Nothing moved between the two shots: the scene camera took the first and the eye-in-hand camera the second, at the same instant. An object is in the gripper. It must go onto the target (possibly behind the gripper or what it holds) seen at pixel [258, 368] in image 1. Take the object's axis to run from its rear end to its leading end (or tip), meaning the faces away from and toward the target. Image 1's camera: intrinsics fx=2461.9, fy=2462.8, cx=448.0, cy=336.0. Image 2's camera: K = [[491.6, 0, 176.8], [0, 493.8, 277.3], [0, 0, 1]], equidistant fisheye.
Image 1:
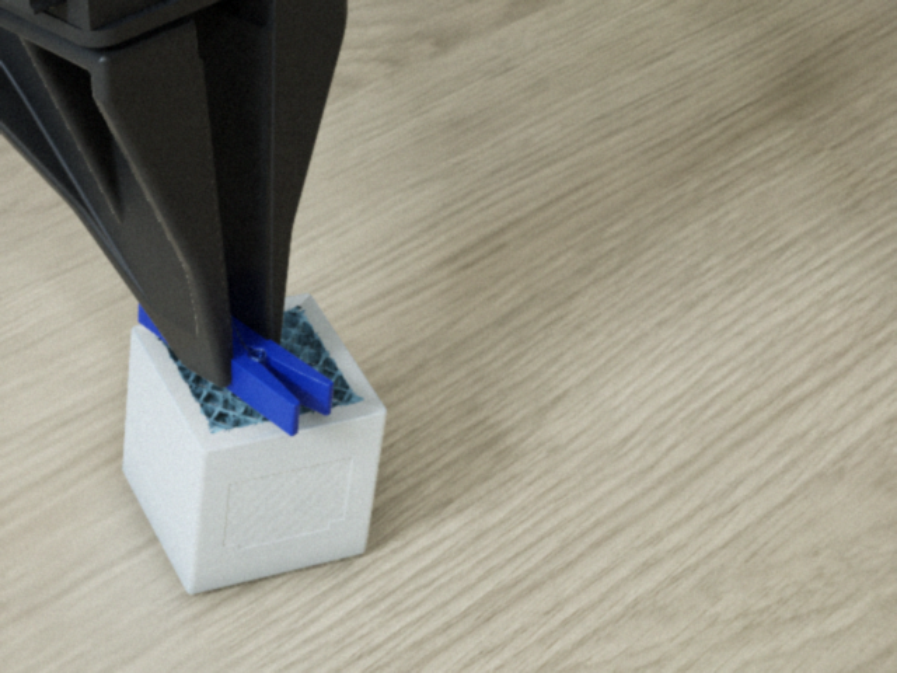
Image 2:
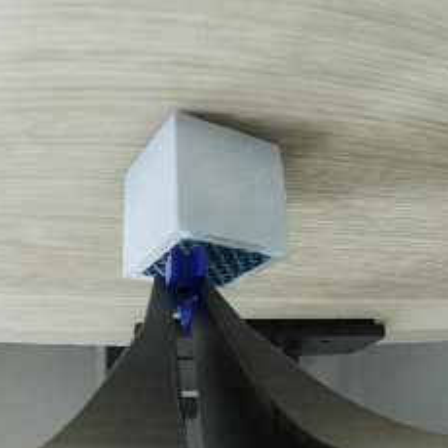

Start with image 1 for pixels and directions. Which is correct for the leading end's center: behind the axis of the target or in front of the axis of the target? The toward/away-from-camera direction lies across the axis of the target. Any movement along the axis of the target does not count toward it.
in front
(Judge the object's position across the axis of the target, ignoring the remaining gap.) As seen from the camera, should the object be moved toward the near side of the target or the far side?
far
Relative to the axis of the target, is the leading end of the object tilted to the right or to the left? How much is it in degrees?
right, 2 deg
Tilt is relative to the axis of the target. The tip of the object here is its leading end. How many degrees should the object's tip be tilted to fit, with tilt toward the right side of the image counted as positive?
-2°
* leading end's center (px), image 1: (230, 369)
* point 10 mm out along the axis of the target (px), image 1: (262, 328)
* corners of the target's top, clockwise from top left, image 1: (128, 325), (310, 290), (390, 412), (200, 453)
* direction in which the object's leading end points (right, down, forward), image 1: [-0.10, 0.78, 0.62]
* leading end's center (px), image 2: (178, 278)
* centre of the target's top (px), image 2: (204, 265)
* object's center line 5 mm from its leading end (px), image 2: (178, 294)
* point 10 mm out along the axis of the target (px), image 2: (206, 297)
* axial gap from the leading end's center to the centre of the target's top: 4.3 mm
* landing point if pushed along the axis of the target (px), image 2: (177, 265)
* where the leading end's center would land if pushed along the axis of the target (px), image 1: (228, 386)
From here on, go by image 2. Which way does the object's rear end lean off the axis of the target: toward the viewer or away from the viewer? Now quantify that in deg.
toward, 2 deg
